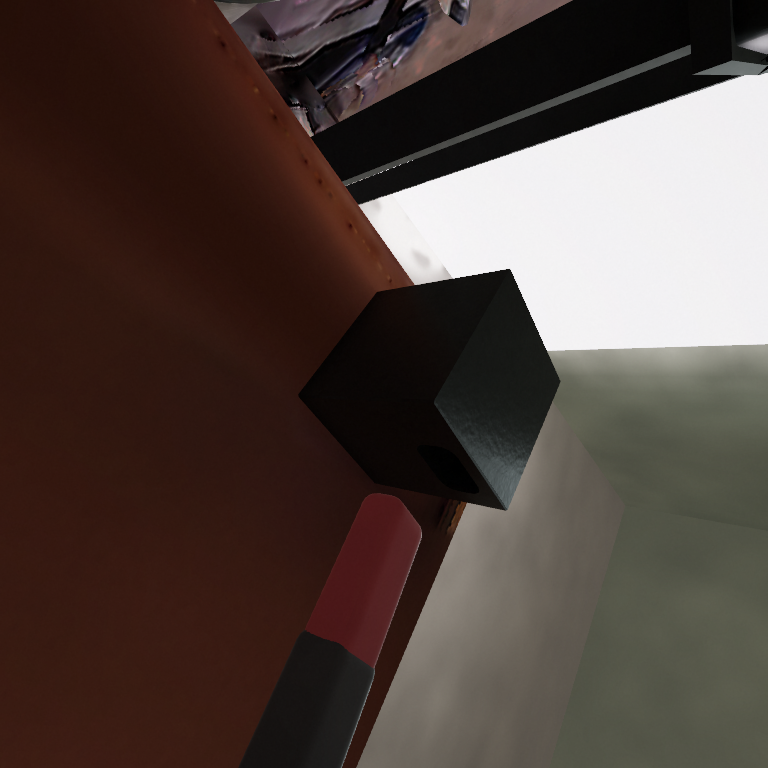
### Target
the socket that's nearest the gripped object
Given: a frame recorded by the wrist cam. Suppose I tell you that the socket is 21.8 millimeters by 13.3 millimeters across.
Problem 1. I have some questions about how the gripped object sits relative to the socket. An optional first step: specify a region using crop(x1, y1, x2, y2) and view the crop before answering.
crop(150, 300, 600, 750)
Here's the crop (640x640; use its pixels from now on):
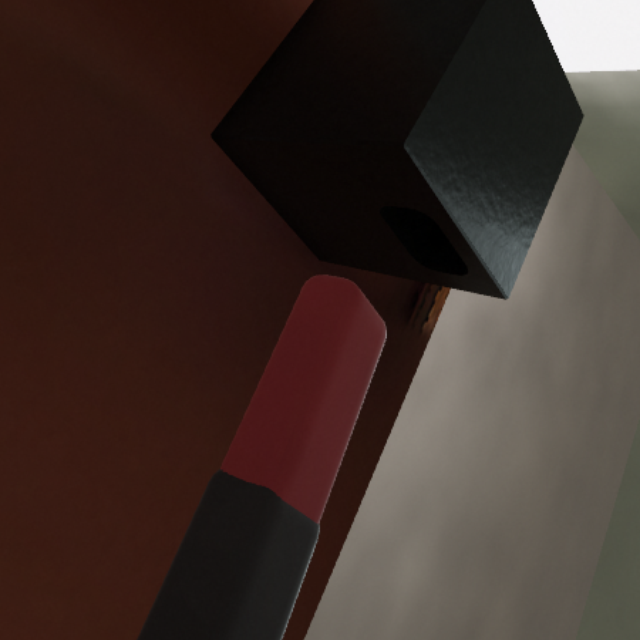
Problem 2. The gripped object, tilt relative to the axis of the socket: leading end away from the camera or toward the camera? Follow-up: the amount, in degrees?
Away, 1°
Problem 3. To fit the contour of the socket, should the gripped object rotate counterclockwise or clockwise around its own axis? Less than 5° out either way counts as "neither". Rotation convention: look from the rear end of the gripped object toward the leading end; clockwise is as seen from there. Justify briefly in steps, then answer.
Across its leading end, its midline runs from [329, 290] to [375, 299]
Matched to the socket, that would run from [331, 292] to [373, 297]
So it's rolled about 8° clockwise
Answer: Counterclockwise
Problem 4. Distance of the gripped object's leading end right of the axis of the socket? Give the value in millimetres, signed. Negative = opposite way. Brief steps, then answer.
Leading end at [352, 294], socket at [424, 241]
Gap along the axis ≈ 16.4 mm
Pushed straight in, it lands at [390, 224]
Its miss has a component of 37.8 px left
Scale that way ≈ 5.14 px/mm
Offset = 37.8 / 5.14 = 7.4 mm
Answer: -7.4
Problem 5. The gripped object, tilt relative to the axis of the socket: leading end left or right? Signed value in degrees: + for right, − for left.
-7
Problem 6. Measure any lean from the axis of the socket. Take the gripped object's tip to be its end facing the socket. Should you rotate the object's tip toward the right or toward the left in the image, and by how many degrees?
Toward the right, 7°
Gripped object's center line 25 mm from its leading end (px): [299, 428]
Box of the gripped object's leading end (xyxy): [315, 269, 386, 318]
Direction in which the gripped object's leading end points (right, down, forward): [0.37, -0.76, 0.53]
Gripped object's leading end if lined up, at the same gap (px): [387, 313]
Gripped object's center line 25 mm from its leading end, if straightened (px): [283, 420]
